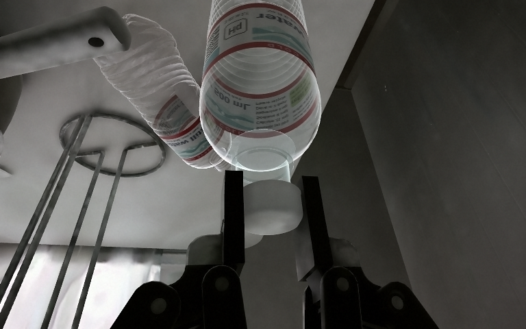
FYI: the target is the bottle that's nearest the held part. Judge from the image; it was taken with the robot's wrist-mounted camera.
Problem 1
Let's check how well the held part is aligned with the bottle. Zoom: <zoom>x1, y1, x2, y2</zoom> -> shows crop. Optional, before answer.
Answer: <zoom>180, 120, 310, 250</zoom>
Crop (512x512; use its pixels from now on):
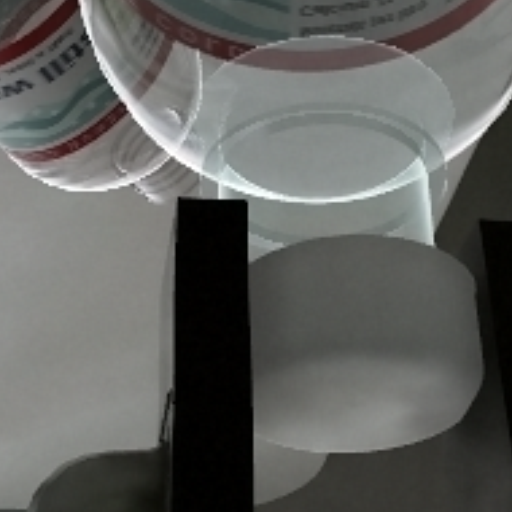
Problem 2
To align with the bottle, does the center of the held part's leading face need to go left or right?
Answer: Left
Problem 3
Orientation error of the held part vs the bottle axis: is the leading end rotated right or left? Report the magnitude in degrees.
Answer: 1° left
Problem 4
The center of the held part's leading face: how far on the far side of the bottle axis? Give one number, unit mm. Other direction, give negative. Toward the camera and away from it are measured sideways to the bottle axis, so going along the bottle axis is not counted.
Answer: 0
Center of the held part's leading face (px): (349, 306)
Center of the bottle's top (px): (323, 190)
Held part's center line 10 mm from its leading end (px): (354, 390)
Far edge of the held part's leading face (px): (351, 366)
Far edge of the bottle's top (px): (327, 257)
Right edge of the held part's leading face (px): (477, 298)
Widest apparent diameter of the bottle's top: 249 px
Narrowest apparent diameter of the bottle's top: 145 px
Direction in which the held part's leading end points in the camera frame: [-0.05, -0.80, 0.59]
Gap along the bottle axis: 15 mm
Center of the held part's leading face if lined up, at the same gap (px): (328, 305)
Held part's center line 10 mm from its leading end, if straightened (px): (353, 390)
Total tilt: 1°
